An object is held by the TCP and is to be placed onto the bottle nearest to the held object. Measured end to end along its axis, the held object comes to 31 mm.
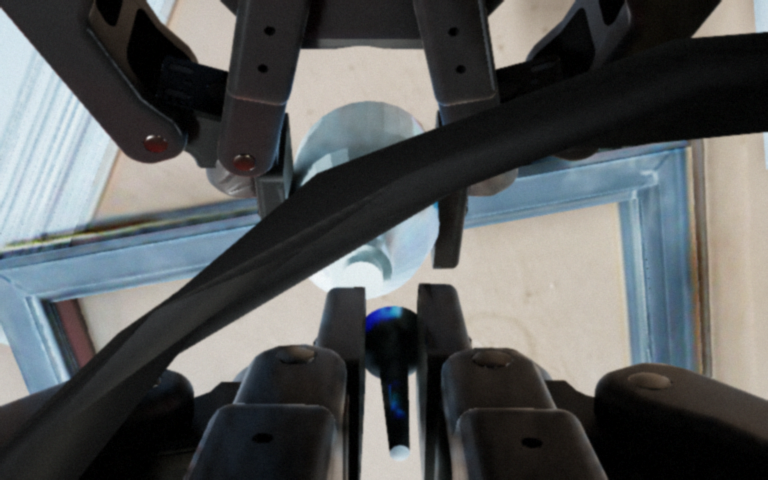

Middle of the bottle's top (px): (361, 281)
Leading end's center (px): (391, 337)
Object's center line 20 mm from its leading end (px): (397, 407)
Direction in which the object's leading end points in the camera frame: [-0.04, -0.47, 0.88]
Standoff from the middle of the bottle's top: 27.2 mm
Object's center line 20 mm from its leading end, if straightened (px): (395, 399)
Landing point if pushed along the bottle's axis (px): (387, 272)

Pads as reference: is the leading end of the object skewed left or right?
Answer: Left

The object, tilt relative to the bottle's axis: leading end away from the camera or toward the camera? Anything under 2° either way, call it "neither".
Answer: Toward

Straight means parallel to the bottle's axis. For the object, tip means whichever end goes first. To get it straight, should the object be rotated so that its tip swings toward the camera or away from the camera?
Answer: Away from the camera

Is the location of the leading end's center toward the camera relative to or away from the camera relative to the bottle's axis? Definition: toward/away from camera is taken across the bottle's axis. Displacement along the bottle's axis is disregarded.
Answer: Toward

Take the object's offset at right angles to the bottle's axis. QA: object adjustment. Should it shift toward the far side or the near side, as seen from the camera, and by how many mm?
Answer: Far side, 1.9 mm
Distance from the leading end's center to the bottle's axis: 5.7 mm
